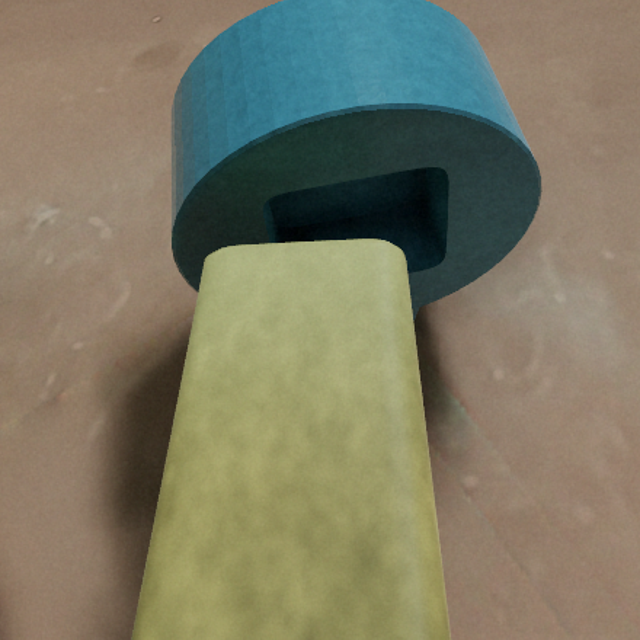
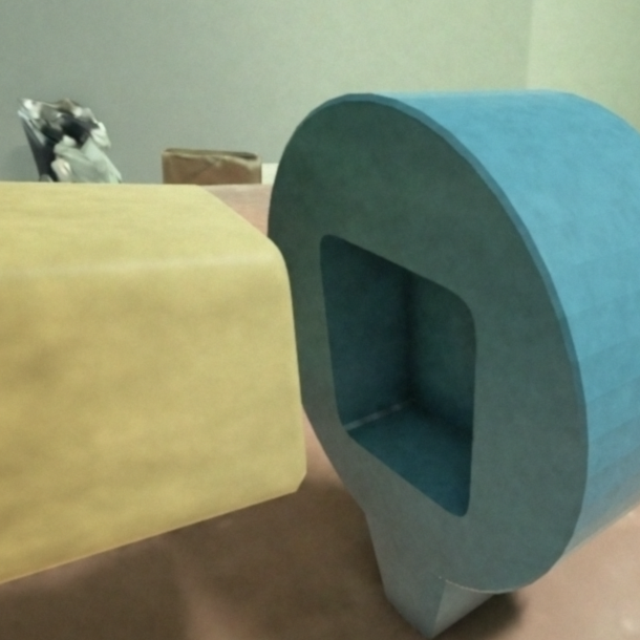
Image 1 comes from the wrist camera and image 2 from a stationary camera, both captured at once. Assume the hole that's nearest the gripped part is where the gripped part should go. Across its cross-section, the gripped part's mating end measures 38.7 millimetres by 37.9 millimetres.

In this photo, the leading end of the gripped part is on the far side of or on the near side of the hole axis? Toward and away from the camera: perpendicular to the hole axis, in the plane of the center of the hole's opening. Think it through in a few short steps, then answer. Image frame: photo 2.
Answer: Photo 2: leading end at [261, 337], hole at [393, 379]
Photo 1: leading end at [313, 292], hole at [360, 234]
Let g be the gap along the axis, d the offset away from photo 2's camera, and s the offset downward in photo 2
s ≈ -12.5 mm
In photo 2 it looks 16.4 mm out along the axis: 0.86 g + 0.51 d + 0.03 s = 16.4
In photo 1 it looks -11.5 mm across the axis (right is positive): -0.89 d + 0.45 s = -11.5
Solving: g = 15.6 mm, d = 6.6 mm
Answer: far side

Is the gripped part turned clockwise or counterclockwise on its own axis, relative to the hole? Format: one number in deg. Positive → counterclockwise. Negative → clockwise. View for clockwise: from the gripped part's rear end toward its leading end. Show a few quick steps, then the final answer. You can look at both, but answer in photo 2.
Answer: Across its leading end, its midline runs from [245, 211] to [274, 438]
Matched to the hole, that would run from [245, 211] to [273, 437]
So it's rolled about 1° counterclockwise
Answer: +1

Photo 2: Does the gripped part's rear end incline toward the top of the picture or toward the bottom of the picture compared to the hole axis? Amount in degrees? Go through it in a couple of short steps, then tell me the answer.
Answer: Leading end at [261, 337]
20 mm back along its center line: [111, 357]
If it were straight, that would be at [120, 375]
The difference has a component of 20.8 px toward the top of the picture
At about 7.9 px/mm, that's 20.8 / 7.9 = 2.6 mm
Its rear end leans asin(2.6 / 20) = 7° that way, so its leading end points toward the bottom of the picture
Answer: 7 deg up

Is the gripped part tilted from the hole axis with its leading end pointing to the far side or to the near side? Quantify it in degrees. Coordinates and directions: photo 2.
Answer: 6 deg to the near side

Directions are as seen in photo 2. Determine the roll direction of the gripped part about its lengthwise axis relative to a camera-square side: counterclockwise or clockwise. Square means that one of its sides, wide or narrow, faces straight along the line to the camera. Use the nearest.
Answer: clockwise
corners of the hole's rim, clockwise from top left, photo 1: [257, 197], [449, 162], [446, 266], [284, 296]
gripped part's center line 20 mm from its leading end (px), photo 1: [310, 395]
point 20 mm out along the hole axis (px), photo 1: [379, 320]
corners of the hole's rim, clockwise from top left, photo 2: [315, 225], [478, 300], [469, 528], [339, 430]
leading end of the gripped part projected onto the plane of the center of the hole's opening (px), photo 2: [348, 313]
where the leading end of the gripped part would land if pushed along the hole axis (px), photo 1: [302, 225]

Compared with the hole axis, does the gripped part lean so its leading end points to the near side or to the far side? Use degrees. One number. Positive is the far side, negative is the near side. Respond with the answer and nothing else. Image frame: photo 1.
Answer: +4

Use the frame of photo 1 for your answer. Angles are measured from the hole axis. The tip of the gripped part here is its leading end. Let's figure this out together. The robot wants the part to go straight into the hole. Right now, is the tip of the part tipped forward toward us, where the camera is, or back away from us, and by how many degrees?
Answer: Back away from us, 4 degrees.
